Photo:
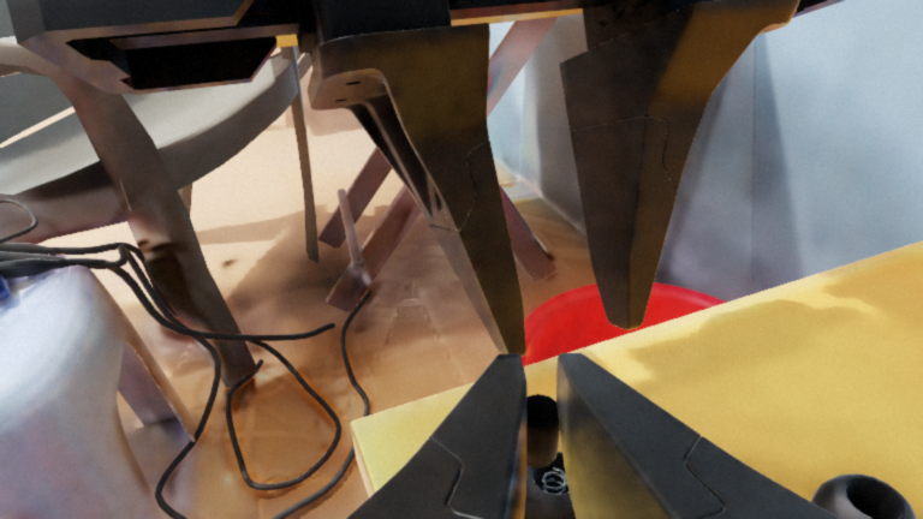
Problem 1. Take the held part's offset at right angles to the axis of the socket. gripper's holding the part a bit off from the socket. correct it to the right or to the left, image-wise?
to the right
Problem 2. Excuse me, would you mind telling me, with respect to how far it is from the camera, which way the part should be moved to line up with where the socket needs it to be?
Farther from the camera
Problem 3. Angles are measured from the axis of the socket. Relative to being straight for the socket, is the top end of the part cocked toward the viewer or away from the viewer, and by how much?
Toward the viewer, 9°
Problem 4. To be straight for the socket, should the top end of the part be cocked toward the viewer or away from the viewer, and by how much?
Away from the viewer, 9°
